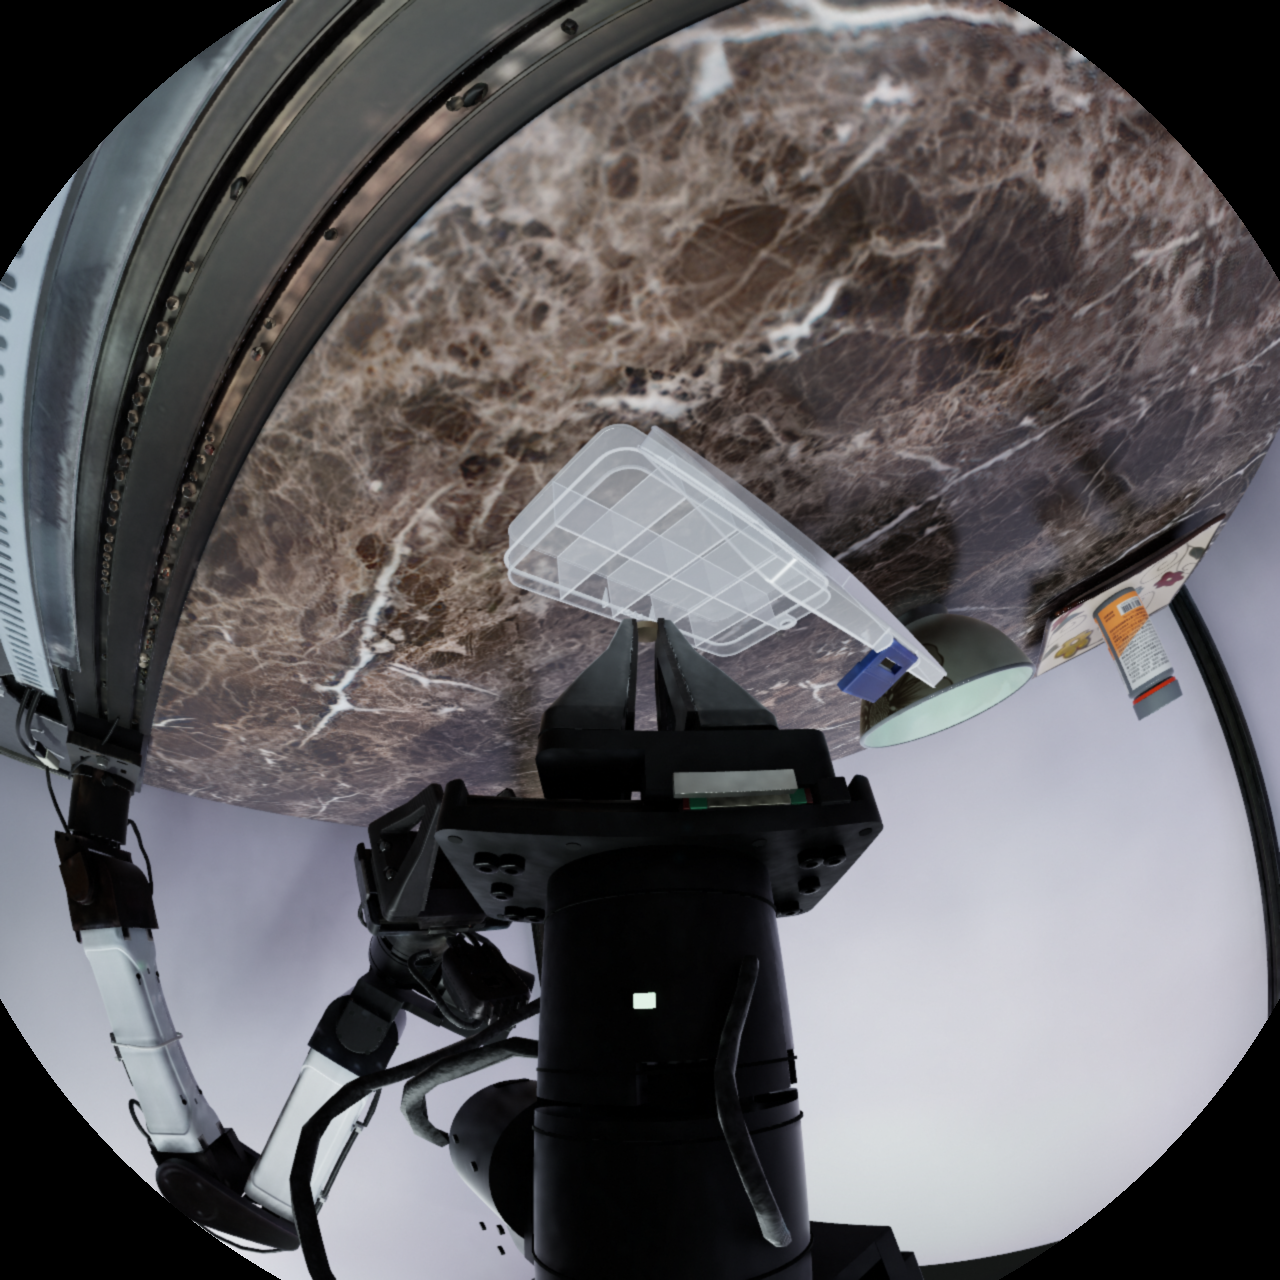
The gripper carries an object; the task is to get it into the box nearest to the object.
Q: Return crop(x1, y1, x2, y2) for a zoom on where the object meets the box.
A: crop(520, 490, 760, 730)
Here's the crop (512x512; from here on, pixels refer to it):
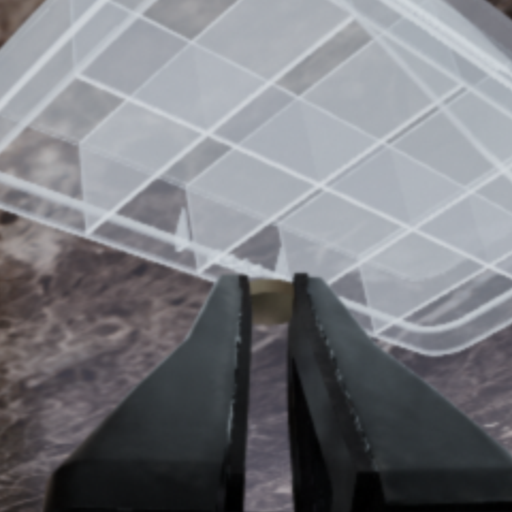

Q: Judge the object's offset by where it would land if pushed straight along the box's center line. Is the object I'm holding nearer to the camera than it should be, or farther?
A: It's farther than it should be.

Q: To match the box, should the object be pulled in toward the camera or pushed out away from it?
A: Pulled in

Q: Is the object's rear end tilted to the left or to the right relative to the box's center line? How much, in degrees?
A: Left, 9°
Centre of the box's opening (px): [305, 251]
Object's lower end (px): [269, 288]
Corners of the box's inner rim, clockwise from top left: [200, 272], [319, 187], [409, 230], [293, 304]
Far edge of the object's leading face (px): [273, 304]
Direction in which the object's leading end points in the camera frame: [-0.01, -0.88, 0.48]
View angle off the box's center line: 59°
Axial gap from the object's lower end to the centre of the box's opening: 5 mm
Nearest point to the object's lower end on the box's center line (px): [310, 273]
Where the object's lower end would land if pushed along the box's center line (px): [264, 266]
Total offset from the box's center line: 8 mm
